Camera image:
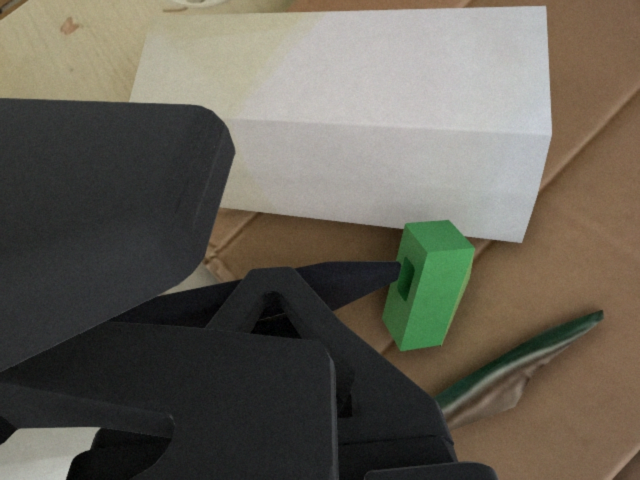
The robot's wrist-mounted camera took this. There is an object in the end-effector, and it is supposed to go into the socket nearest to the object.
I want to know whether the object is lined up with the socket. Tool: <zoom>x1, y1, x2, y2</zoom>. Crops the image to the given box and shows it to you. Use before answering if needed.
<zoom>280, 190, 450, 360</zoom>
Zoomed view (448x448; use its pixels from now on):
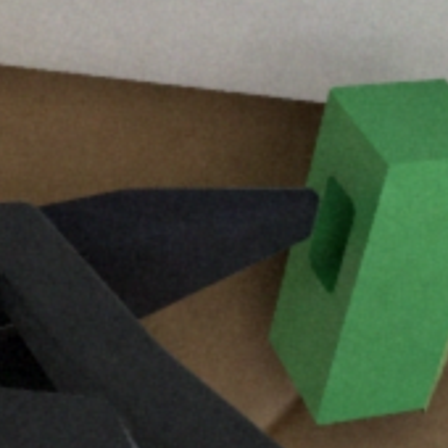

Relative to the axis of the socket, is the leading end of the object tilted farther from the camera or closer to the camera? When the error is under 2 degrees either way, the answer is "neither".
Closer

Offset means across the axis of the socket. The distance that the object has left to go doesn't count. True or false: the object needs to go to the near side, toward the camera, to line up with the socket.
False

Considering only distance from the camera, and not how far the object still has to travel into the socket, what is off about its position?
It is too close to the camera

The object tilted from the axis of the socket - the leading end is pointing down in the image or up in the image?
Up
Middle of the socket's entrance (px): [330, 235]
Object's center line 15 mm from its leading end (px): [213, 236]
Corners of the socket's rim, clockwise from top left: [330, 170], [357, 207], [331, 299], [307, 260]
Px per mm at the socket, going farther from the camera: 3.3
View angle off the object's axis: 67 degrees
